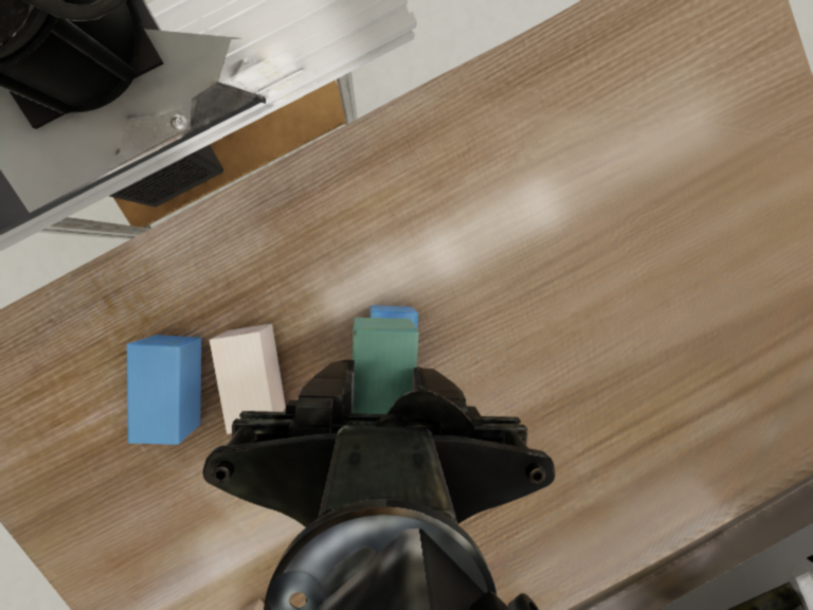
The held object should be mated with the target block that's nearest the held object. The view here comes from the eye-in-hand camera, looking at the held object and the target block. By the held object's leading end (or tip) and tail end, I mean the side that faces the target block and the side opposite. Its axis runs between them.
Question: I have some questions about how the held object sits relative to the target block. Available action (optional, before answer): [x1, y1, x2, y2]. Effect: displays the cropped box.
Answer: [300, 260, 480, 440]
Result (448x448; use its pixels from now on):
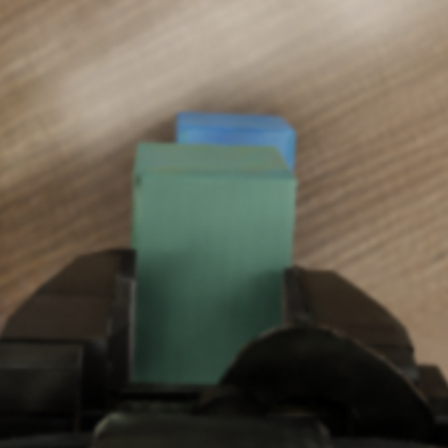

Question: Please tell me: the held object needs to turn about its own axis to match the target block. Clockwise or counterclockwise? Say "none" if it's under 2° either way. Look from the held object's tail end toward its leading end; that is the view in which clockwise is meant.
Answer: none

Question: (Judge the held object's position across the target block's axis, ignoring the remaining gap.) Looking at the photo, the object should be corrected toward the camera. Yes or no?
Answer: No

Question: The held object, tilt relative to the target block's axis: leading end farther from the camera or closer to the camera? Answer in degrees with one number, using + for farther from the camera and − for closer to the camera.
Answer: -2

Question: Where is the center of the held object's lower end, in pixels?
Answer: (201, 282)

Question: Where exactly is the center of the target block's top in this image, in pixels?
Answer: (230, 248)

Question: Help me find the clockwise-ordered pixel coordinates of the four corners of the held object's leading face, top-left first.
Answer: (137, 140), (278, 145), (261, 416), (127, 414)

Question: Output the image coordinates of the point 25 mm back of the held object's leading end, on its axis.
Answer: (203, 326)

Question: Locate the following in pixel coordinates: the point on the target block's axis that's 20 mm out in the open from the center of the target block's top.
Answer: (234, 272)

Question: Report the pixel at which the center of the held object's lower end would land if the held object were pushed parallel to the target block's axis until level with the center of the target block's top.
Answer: (199, 247)

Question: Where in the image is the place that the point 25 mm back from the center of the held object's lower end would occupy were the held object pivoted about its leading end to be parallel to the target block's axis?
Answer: (203, 322)
